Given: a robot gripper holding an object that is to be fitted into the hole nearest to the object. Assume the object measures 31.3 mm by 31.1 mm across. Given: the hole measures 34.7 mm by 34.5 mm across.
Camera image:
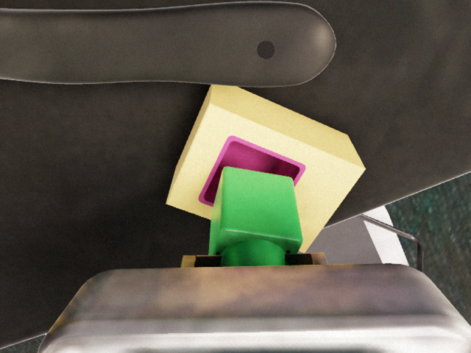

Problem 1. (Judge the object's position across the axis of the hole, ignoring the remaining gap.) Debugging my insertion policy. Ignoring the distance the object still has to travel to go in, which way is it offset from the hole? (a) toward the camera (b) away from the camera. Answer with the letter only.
b

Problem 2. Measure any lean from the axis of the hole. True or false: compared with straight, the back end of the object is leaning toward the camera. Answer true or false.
false

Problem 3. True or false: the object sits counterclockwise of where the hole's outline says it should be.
True.

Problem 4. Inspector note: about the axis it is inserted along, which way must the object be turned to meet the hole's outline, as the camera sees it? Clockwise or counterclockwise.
clockwise

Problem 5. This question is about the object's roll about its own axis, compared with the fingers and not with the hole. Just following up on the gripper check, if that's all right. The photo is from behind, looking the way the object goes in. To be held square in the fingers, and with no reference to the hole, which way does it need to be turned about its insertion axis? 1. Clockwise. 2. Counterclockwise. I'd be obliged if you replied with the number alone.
2

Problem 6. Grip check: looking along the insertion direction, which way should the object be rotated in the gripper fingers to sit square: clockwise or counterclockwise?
Counterclockwise
